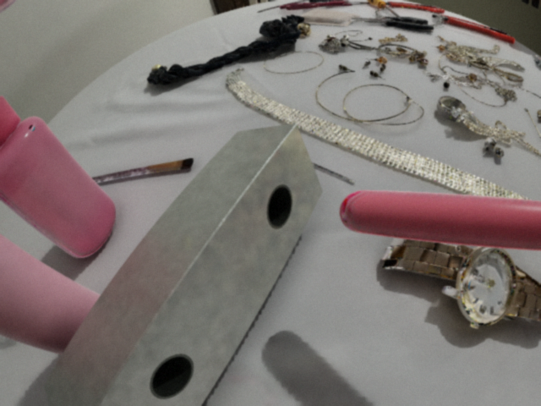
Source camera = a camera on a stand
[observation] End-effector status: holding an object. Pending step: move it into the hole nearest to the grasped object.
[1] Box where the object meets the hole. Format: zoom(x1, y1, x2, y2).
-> zoom(210, 40, 510, 340)
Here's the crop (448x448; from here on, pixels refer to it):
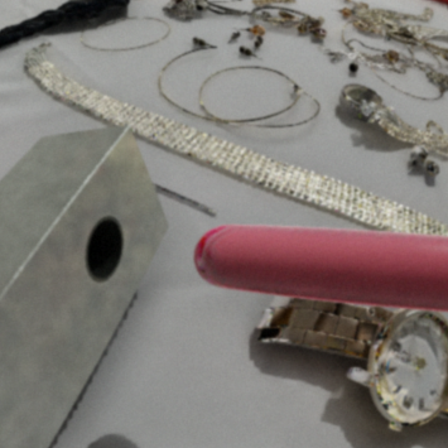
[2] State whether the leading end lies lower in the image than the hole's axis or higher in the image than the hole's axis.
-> higher
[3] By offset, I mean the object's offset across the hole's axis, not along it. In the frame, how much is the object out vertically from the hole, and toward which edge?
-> 0.9 mm, toward the top edge
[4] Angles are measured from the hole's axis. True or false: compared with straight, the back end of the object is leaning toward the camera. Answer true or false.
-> true
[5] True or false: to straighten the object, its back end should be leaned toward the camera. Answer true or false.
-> false
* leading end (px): (196, 253)
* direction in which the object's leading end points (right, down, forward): [-0.77, -0.06, 0.63]
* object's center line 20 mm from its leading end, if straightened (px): (293, 262)
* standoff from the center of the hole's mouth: 21.0 mm
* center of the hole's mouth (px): (105, 249)
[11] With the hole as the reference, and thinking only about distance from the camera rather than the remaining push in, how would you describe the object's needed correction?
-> Closer to the camera
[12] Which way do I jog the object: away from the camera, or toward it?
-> toward
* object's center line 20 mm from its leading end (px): (293, 261)
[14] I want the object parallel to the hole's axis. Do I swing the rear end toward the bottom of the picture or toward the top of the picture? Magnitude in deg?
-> 1° down
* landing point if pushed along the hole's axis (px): (111, 245)
